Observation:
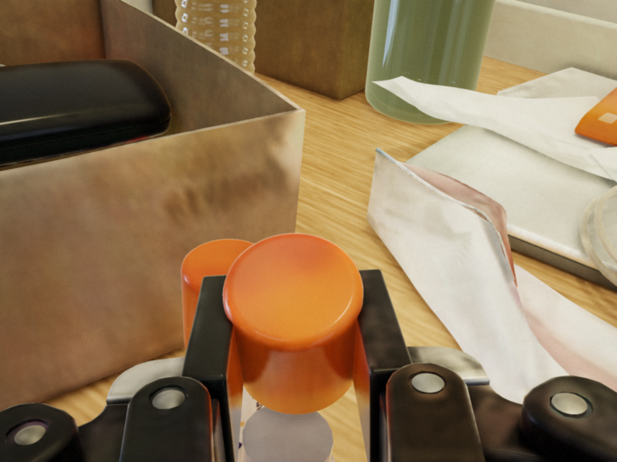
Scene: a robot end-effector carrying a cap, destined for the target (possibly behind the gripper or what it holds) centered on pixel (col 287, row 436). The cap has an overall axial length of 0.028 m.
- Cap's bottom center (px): [297, 357]
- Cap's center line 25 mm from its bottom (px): [294, 292]
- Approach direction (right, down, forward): [-0.07, 0.83, 0.55]
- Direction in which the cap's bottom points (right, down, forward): [0.01, 0.63, 0.78]
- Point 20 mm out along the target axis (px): [292, 375]
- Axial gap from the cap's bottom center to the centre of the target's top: 23 mm
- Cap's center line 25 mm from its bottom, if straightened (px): [305, 264]
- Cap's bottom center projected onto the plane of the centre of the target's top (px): [291, 429]
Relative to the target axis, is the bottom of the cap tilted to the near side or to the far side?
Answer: Far side
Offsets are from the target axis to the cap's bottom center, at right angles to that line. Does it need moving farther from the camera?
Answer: No.
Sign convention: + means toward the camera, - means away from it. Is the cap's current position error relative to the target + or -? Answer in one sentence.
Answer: The error is -.
